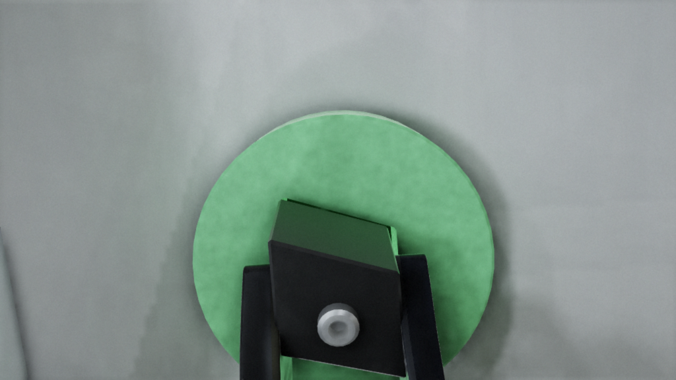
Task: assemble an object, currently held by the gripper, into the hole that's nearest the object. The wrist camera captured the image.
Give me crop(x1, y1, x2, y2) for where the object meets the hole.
crop(220, 110, 490, 380)
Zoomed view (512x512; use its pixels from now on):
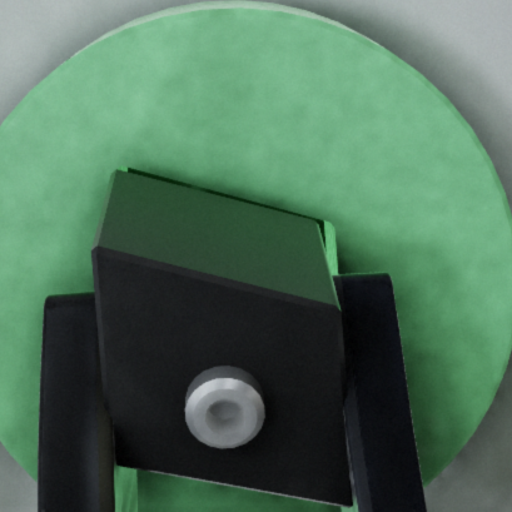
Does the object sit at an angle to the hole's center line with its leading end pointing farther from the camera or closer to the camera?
Closer
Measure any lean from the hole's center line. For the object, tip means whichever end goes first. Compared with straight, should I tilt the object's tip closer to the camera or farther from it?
Farther from the camera.
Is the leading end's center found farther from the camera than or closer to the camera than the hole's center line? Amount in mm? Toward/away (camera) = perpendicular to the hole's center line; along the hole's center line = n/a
Closer, 2.6 mm
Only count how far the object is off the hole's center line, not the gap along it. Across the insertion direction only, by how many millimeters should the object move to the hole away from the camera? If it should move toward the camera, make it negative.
+2.6 mm
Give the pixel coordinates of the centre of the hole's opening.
[234, 297]
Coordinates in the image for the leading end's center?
[225, 283]
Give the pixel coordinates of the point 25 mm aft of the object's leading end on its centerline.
[228, 385]
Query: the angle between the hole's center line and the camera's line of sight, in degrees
17.9 degrees
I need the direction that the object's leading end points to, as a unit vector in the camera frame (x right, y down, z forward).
[-0.01, -0.30, 0.95]
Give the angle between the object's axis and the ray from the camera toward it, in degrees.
24.2 degrees
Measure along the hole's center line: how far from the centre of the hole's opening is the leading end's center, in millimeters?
2.6 mm
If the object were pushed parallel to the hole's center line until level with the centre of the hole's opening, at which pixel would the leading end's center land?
[225, 277]
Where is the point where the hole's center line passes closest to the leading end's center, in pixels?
[235, 303]
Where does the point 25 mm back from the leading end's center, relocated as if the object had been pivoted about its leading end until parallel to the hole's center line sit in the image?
[226, 357]
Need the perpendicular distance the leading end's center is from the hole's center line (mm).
2.8 mm
